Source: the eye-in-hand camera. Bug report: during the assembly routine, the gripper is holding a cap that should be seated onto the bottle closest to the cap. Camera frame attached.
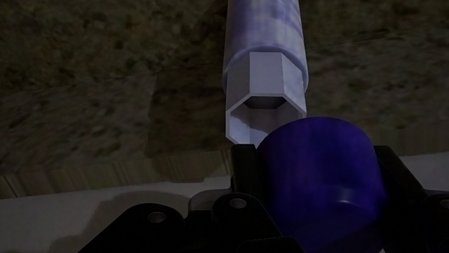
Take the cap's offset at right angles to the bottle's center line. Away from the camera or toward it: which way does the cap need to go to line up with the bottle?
away

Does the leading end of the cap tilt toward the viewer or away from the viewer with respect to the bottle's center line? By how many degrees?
4° toward

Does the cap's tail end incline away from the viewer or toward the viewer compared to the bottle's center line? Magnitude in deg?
4° away

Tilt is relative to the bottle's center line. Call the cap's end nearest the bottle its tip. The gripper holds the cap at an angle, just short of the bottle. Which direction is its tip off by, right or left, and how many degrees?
Left, 3 degrees

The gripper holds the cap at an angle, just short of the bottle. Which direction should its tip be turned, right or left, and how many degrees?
Right, 3 degrees

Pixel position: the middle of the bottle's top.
(265, 124)

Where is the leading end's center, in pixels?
(311, 158)

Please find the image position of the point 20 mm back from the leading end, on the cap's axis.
(322, 211)

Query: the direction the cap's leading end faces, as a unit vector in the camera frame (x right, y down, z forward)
[-0.01, -0.67, 0.74]

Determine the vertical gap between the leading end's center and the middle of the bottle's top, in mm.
33.9

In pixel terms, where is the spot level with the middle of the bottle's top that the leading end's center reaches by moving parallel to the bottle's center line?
(303, 92)
